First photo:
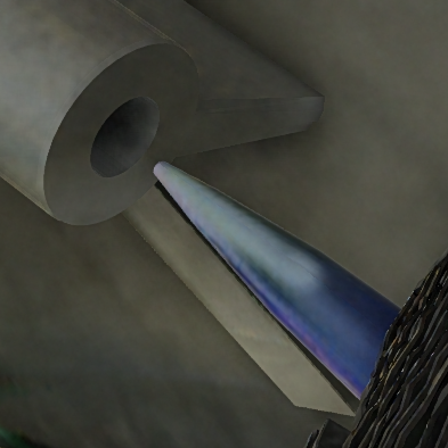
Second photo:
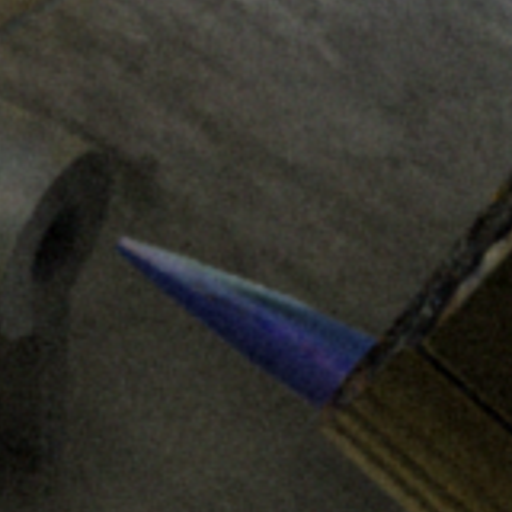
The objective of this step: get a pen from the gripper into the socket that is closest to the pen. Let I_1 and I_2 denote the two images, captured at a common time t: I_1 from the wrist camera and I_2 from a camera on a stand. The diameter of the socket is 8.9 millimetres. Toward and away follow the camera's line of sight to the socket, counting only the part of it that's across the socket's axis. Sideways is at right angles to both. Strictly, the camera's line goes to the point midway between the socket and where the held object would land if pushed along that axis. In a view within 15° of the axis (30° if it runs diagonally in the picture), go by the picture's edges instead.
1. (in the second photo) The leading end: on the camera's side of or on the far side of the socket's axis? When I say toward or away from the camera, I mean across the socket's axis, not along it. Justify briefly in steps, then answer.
The second photo: leading end at [119, 243], socket at [57, 244]
The first photo: leading end at [157, 166], socket at [125, 137]
Let g be the gap along the axis, d the offset away from the second photo's camera, and s the offset downward in the second photo
s ≈ -2.8 mm
In the second photo it looks 5.2 mm out along the axis: 0.93 g + 0.36 d = 5.2
In the first photo it looks 0.4 mm across the axis (down is positive): -0.88 d + 0.48 s = 0.4
Solving: g = 6.4 mm, d = -2.0 mm
So: camera's side

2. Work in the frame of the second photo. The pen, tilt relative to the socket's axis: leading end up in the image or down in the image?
up

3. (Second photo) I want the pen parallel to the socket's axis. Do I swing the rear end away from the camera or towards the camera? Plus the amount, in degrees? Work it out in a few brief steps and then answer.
If it were straight, the pen would be seen about 71° from end-on
It's seen about 68° from end-on
Its rear end leans 71 - 68 = 3° towards the camera, so its leading end points away from the camera
So: away, 3 deg

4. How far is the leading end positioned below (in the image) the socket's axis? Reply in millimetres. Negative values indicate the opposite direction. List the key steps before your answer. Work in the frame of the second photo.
Leading end at [119, 243], socket at [57, 244]
Gap along the axis ≈ 6.3 mm
Pushed straight in, it lands at [64, 215]
Its miss has a component of 29.0 px up in the image
Scale that way ≈ 10.47 px/mm
Offset = 29.0 / 10.47 = 2.8 mm
So: -2.8

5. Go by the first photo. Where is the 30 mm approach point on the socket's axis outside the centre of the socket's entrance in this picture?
[372, 318]

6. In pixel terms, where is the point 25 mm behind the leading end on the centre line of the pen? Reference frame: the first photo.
[363, 339]

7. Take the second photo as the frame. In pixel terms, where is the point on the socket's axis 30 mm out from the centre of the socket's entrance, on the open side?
[328, 385]

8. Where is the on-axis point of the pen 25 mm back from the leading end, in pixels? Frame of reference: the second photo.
[342, 372]

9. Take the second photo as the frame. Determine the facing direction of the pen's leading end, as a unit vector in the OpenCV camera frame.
[-0.82, -0.38, 0.42]

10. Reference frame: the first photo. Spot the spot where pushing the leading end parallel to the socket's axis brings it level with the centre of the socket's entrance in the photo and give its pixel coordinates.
[107, 129]
